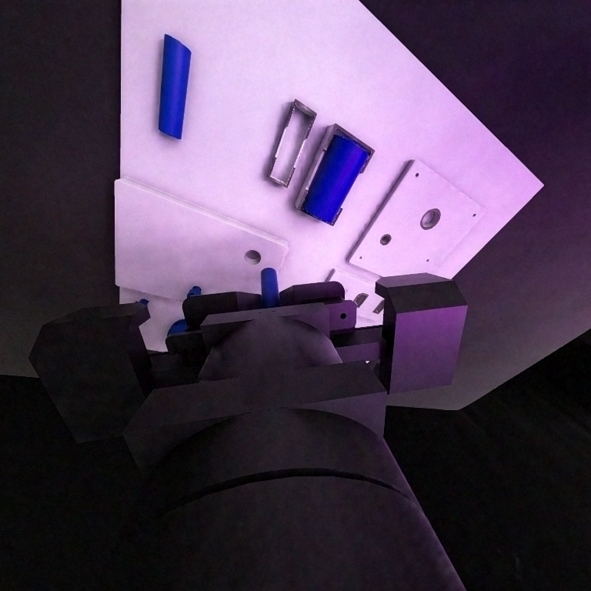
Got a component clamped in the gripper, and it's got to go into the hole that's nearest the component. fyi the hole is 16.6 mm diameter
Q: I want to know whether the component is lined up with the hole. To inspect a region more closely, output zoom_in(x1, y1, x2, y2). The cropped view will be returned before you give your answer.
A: zoom_in(220, 230, 320, 330)
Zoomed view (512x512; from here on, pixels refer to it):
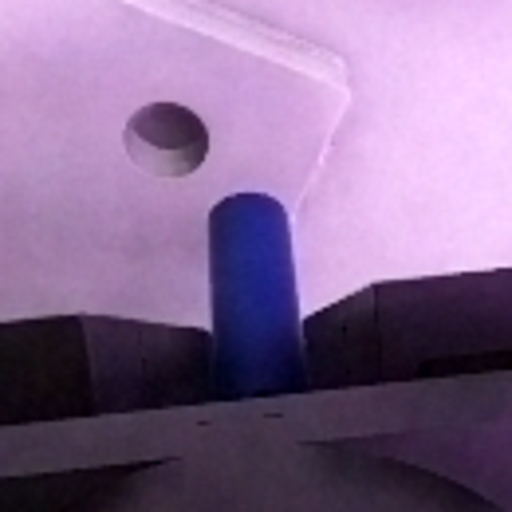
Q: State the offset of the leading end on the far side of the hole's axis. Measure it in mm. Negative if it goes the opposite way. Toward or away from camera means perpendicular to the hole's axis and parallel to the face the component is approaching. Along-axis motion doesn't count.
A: 7
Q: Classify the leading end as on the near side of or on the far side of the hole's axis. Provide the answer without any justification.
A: Far side
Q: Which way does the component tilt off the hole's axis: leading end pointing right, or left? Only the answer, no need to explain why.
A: Left
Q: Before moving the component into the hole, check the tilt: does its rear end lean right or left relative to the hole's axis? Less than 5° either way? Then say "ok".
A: ok
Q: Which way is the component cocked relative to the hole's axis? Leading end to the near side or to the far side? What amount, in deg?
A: Near side, 12°
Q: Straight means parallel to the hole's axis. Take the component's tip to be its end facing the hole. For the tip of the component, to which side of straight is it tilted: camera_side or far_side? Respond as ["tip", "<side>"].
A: ["tip", "camera_side"]
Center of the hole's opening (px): (166, 141)
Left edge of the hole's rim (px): (123, 139)
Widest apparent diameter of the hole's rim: 85 px
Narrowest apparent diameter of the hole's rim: 75 px
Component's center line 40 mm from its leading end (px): (260, 379)
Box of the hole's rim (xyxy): [123, 102, 208, 178]
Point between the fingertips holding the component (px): (267, 347)
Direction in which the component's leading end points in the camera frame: [-0.14, -0.74, 0.66]
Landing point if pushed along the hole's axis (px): (246, 177)
